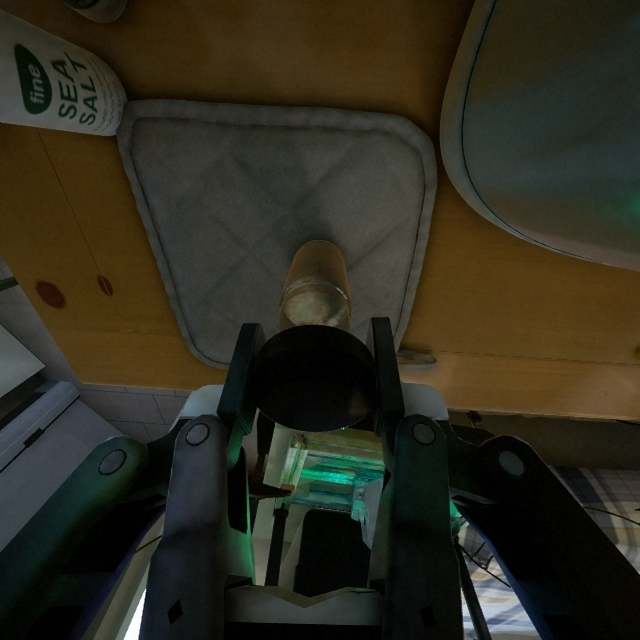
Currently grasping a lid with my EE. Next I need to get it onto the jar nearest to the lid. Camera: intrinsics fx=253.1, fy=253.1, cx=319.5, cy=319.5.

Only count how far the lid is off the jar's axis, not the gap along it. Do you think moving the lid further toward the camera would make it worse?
Yes
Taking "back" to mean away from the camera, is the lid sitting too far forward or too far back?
too far forward
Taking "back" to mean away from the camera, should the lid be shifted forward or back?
back
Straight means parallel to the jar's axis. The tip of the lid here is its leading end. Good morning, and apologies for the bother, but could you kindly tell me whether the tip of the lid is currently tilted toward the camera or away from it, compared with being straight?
Toward
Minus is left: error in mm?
2.2 mm
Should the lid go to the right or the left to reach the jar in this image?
The left
